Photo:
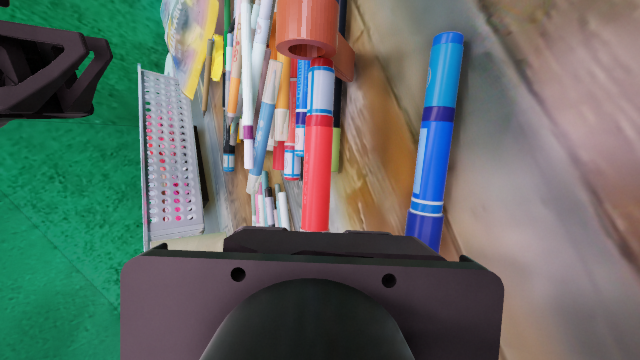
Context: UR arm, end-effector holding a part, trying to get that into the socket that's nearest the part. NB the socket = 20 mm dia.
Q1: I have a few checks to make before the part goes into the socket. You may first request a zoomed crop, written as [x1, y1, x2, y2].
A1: [260, 20, 410, 170]
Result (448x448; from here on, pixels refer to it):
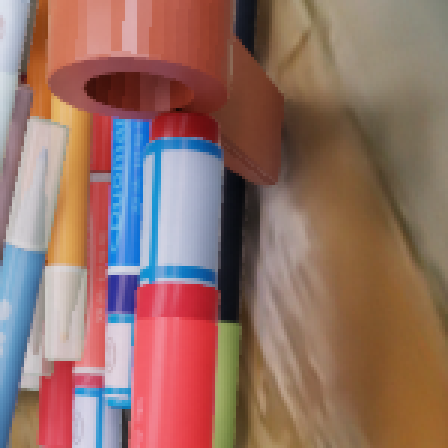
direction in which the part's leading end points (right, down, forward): [0.04, -1.00, -0.04]
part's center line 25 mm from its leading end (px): (180, 249)

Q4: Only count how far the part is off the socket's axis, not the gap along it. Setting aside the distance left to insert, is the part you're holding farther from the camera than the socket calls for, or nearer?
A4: Farther

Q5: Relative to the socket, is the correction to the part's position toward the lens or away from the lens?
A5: Toward the lens

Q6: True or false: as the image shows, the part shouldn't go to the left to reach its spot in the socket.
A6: False

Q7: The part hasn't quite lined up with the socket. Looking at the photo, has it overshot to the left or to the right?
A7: It has overshot to the right.
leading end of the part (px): (185, 122)
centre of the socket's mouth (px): (138, 92)

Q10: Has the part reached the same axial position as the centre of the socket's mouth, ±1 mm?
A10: yes
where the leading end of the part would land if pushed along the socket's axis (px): (185, 118)
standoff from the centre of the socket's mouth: 0.7 mm

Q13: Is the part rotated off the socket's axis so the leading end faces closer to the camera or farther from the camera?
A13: farther
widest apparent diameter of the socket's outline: 110 px
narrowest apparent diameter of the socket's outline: 38 px
